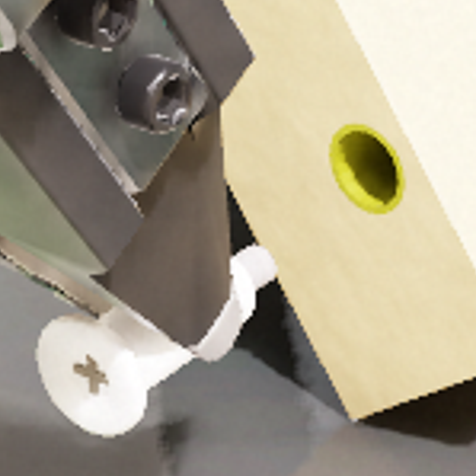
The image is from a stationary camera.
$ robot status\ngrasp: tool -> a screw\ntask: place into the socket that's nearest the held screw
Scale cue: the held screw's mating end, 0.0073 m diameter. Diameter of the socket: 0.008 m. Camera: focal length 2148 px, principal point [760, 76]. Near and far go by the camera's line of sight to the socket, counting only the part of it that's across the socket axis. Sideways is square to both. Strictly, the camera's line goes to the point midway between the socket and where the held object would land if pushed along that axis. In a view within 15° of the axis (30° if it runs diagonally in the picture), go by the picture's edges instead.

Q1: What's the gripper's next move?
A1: Swing the screw's rear end 3 degrees toward the top of the picture and 4 degrees to the far side, pivoting on its leading end. Shift the screw 2.9 mm toward the top of the picture. Then slide it straight in.
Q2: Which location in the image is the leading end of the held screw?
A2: [262, 261]
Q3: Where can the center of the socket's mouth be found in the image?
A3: [366, 169]
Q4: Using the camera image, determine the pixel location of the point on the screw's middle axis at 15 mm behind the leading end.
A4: [153, 334]
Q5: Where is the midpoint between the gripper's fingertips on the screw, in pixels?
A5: [200, 338]
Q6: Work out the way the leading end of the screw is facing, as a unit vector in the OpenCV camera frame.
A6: [0.44, -0.35, 0.83]
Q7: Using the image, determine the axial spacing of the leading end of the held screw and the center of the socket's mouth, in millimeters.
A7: 16.3
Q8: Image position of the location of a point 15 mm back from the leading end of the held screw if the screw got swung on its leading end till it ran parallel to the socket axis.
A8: [141, 329]
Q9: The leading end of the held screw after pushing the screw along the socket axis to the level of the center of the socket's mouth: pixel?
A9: [378, 196]
